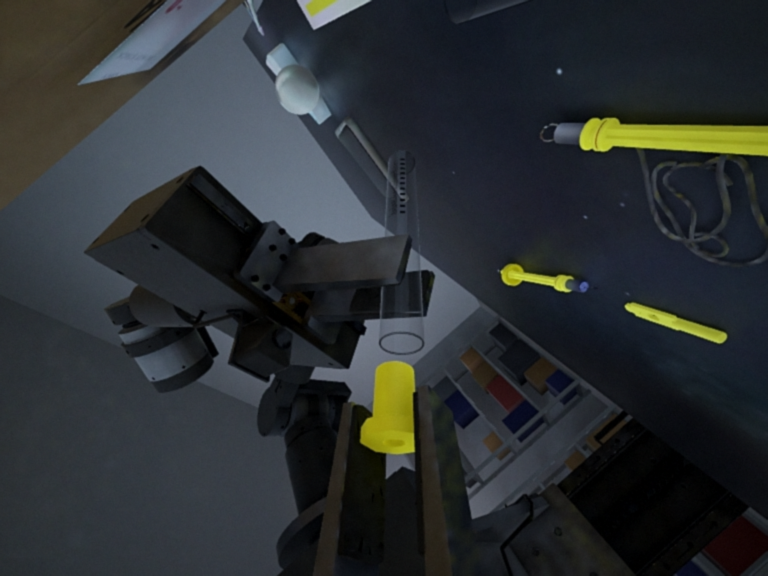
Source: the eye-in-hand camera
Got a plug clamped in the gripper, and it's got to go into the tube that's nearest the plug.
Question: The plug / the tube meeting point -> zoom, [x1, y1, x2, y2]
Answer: [320, 310, 520, 510]
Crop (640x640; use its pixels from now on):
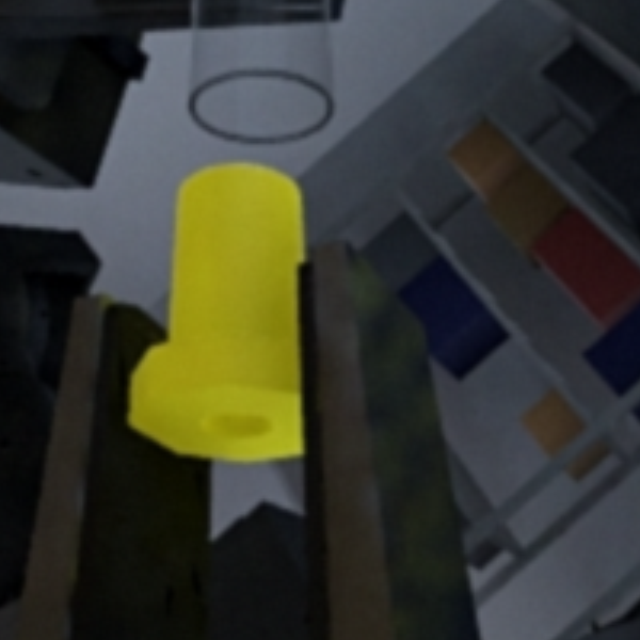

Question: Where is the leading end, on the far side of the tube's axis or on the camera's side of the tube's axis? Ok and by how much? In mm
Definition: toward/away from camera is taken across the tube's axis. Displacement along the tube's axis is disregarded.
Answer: far side, 9 mm

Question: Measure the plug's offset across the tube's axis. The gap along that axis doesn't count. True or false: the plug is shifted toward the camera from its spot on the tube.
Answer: False

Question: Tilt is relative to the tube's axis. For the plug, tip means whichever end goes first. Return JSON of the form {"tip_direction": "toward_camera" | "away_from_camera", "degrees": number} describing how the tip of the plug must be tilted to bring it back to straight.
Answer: {"tip_direction": "toward_camera", "degrees": 5.9}

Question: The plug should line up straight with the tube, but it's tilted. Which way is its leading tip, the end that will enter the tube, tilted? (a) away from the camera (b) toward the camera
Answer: a

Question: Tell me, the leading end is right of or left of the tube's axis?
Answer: left

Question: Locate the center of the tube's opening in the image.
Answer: (260, 111)

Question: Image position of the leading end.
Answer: (239, 195)

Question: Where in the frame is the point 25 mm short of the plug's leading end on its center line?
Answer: (237, 393)

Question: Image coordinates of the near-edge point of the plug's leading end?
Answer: (239, 162)

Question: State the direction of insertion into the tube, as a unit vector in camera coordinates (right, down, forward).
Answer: [0.04, -0.78, 0.63]

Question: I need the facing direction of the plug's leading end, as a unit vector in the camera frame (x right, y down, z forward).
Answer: [0.03, -0.71, 0.70]

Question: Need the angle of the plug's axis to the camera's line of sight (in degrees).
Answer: 60.2 degrees

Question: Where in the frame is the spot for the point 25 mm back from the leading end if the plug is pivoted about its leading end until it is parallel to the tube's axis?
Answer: (236, 400)

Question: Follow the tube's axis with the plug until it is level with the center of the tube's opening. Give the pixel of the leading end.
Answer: (240, 142)
